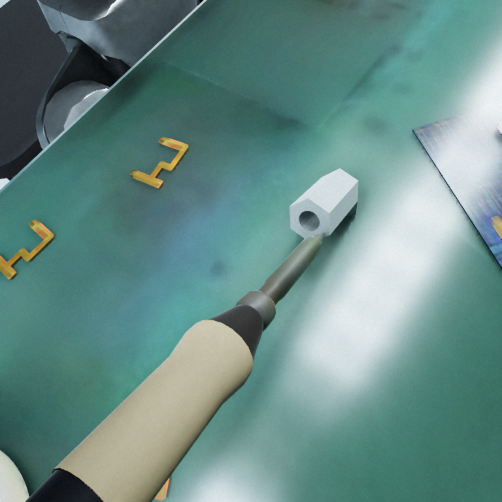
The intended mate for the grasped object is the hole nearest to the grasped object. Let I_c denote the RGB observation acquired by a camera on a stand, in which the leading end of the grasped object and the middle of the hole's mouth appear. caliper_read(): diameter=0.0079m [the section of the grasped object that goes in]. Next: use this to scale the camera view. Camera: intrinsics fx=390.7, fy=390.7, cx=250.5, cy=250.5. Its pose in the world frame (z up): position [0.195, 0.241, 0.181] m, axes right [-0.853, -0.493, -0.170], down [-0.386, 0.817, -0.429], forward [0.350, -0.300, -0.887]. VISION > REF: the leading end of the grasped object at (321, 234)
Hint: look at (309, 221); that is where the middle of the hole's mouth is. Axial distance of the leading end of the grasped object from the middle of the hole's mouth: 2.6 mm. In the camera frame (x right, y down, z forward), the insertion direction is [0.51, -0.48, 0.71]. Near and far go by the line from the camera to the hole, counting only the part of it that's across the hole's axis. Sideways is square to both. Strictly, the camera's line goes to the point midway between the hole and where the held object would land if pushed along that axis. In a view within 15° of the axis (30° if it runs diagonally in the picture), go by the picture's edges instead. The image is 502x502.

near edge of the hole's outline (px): (315, 213)
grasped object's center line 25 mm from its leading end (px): (298, 261)
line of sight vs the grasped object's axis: 31 degrees
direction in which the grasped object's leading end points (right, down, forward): [0.48, -0.43, 0.77]
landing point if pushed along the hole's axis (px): (324, 231)
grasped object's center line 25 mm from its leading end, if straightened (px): (296, 264)
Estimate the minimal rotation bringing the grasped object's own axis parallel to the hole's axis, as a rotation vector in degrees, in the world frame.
[-4, 1, -1]
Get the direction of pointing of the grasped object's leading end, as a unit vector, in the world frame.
[0.02, -0.82, -0.58]
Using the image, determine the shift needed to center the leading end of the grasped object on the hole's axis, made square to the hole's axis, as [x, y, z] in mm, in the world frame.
[7.4, -1.1, 1.8]
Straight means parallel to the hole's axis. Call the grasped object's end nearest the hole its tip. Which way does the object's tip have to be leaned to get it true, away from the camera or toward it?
Toward
